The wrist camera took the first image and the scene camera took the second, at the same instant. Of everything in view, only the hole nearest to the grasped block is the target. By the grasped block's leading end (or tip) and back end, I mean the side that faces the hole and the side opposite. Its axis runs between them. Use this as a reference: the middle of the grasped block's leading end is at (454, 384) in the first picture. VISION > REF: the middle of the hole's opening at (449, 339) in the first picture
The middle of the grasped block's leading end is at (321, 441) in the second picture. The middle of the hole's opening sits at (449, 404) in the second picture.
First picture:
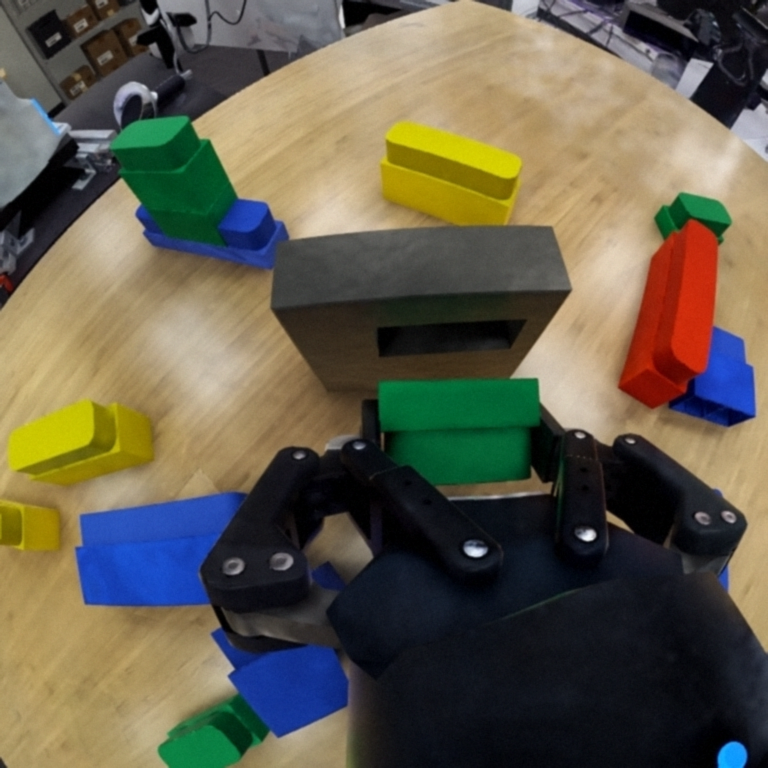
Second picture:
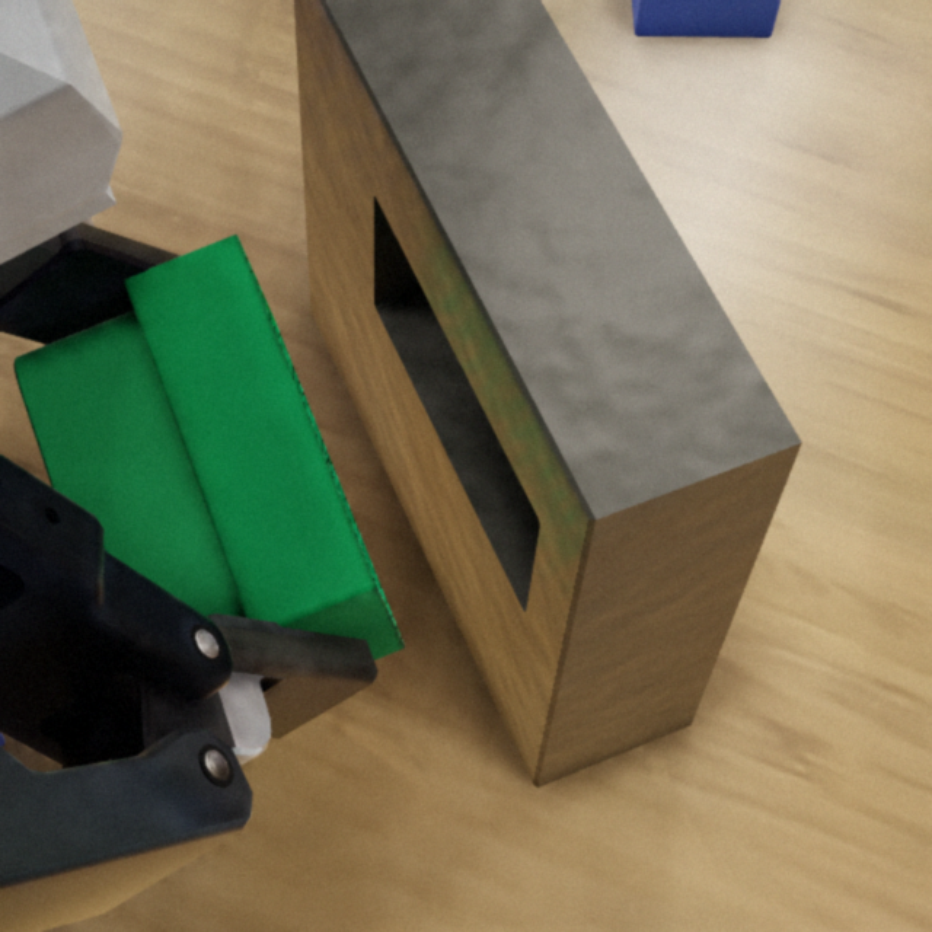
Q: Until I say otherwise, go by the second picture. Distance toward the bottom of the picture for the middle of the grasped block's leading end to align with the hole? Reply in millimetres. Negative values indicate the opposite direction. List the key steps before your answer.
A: Leading end at (321, 441), hole at (449, 404)
Gap along the axis ≈ 21.7 mm
Pushed straight in, it lands at (449, 396)
Its miss has a component of 7.1 px toward the top of the picture
Scale that way ≈ 6.31 px/mm
Offset = 7.1 / 6.31 = 1.1 mm
So: 1.1
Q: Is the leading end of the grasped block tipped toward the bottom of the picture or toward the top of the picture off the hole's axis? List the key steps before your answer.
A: Leading end at (321, 441)
30 mm back along its center line: (141, 514)
If it were straight, that would be at (137, 506)
The difference has a component of 9.0 px toward the bottom of the picture
At about 6.52 px/mm, that's 9.0 / 6.52 = 1.4 mm
Its back end leans asin(1.4 / 30) = 3° that way, so its leading end points toward the top of the picture
So: Up
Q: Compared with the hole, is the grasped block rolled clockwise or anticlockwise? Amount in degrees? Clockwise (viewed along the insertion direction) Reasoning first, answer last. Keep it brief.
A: Across its leading end, its midline runs from (256, 278) to (392, 619)
Matched to the hole, that would run from (258, 283) to (390, 615)
So it's rolled about 3° clockwise
So: 3° clockwise
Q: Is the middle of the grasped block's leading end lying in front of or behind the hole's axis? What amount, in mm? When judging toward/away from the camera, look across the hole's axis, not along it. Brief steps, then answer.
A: The second picture: leading end at (321, 441), hole at (449, 404)
The first picture: leading end at (454, 384), hole at (449, 339)
Let g be the gap along the axis, d the offset away from the second picture's camera, and s the offset downward in the second picture
s ≈ -1.1 mm
In the second picture it looks 20.7 mm out along the axis: 0.97 g + 0.23 d = 20.7
In the first picture it looks 0.1 mm across the axis (right is positive): -0.6 d + 0.8 s = 0.1
Solving: g = 21.7 mm, d = -1.6 mm
So: 1.6 mm in front
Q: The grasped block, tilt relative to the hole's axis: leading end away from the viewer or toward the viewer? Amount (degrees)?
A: 10° toward
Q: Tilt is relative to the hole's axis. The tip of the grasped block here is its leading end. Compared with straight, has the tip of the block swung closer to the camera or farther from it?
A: closer
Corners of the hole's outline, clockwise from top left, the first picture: (373, 327), (527, 319), (510, 349), (379, 357)
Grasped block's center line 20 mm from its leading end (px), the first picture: (456, 433)
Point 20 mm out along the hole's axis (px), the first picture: (454, 382)
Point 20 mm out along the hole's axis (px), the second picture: (332, 445)
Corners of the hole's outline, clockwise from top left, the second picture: (373, 193), (540, 522), (525, 614), (374, 305)
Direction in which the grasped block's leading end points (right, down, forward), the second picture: [0.93, -0.38, 0.05]
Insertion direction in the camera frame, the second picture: [0.92, -0.33, 0.23]
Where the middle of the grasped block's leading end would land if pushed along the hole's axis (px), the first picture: (448, 337)
